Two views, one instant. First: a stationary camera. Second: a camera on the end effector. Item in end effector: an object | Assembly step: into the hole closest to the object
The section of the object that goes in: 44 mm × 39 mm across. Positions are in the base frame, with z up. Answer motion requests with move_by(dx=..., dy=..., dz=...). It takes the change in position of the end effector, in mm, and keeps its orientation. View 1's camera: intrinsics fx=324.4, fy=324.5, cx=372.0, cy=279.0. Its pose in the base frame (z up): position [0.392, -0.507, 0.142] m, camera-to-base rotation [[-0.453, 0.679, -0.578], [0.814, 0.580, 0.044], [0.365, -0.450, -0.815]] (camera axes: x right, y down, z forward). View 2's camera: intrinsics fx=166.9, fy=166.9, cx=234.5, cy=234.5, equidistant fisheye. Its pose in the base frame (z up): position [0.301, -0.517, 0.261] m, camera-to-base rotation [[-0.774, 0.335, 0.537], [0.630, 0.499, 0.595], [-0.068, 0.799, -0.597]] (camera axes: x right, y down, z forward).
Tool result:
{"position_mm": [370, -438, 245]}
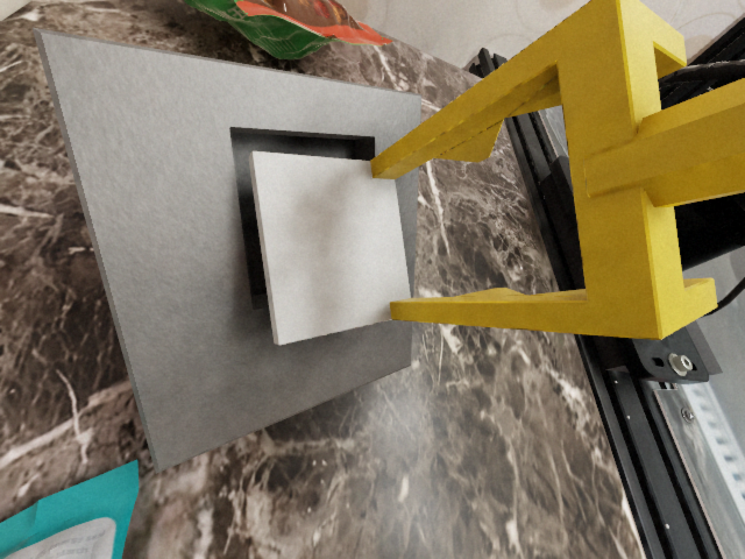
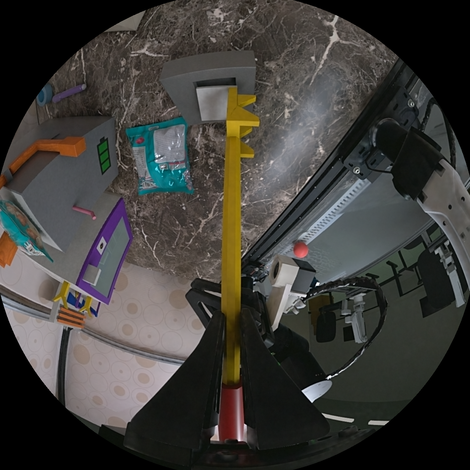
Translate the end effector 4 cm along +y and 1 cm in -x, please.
move_by(dx=-10, dy=40, dz=0)
